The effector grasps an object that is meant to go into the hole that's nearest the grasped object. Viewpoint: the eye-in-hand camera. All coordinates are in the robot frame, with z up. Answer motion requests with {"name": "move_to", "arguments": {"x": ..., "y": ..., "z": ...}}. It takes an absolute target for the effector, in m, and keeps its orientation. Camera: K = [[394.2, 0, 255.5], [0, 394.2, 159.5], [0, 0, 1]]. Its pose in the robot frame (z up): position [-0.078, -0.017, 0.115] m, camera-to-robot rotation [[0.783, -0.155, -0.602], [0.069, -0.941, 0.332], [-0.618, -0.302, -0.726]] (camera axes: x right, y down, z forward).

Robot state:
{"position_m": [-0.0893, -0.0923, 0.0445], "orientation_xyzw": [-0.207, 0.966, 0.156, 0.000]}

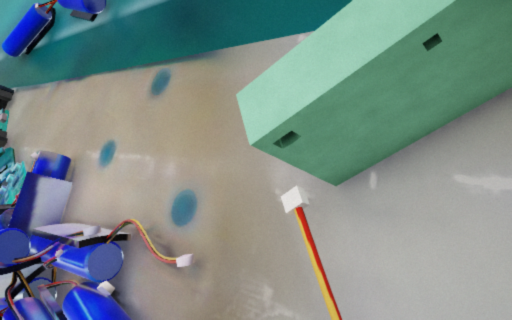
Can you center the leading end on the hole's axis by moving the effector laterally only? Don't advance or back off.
{"name": "move_to", "arguments": {"x": -0.0843, "y": -0.0903, "z": 0.0490}}

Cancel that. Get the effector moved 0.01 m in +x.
{"name": "move_to", "arguments": {"x": -0.0793, "y": -0.0923, "z": 0.0445}}

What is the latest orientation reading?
[-0.207, 0.966, 0.156, 0.000]
